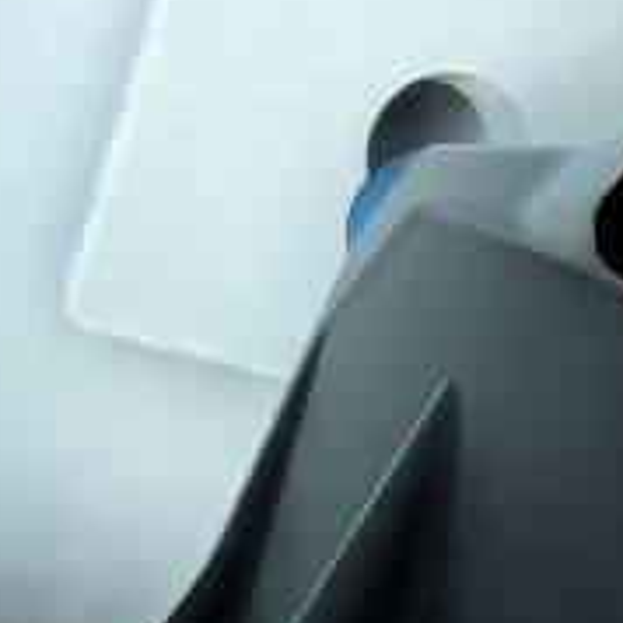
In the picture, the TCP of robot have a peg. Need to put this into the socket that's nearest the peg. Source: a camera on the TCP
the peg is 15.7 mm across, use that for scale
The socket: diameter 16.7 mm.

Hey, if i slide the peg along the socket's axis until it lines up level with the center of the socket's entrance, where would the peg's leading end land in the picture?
(422, 230)
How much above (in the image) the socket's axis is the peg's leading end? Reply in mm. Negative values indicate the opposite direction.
-7.4
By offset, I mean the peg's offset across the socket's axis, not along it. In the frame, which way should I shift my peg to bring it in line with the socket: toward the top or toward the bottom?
top
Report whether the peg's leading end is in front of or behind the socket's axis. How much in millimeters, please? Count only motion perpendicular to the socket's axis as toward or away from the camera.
0.8 mm in front
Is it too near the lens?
Yes
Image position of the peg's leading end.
(426, 231)
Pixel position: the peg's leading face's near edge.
(348, 208)
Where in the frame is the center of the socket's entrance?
(452, 159)
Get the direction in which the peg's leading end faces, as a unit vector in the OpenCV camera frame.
[-0.21, -0.05, 0.98]
